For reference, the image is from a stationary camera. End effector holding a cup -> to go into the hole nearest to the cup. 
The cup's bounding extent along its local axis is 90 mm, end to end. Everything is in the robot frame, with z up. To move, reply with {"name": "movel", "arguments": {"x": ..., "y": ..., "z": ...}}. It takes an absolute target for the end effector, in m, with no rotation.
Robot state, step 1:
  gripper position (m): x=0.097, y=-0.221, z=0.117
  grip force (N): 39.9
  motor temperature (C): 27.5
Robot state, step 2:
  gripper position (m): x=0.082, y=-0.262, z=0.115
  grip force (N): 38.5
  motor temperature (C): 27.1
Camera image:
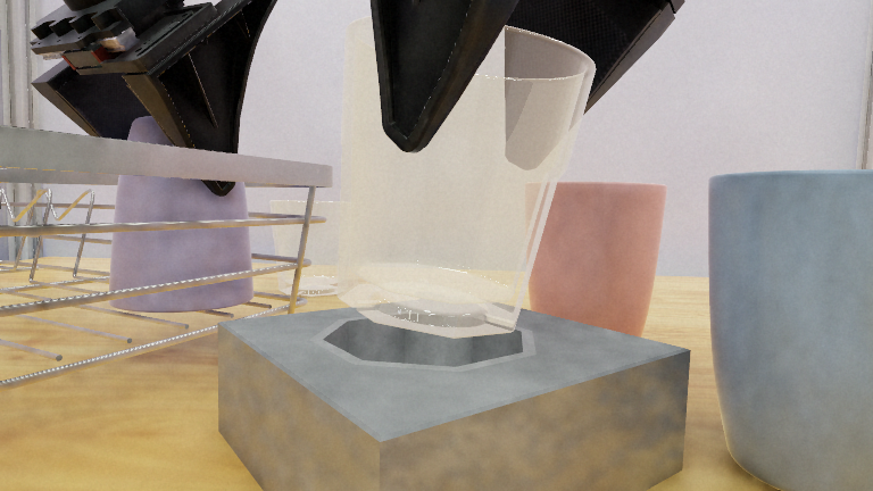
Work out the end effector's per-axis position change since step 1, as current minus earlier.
x=-0.015, y=-0.041, z=-0.002
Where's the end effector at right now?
x=0.082, y=-0.262, z=0.115
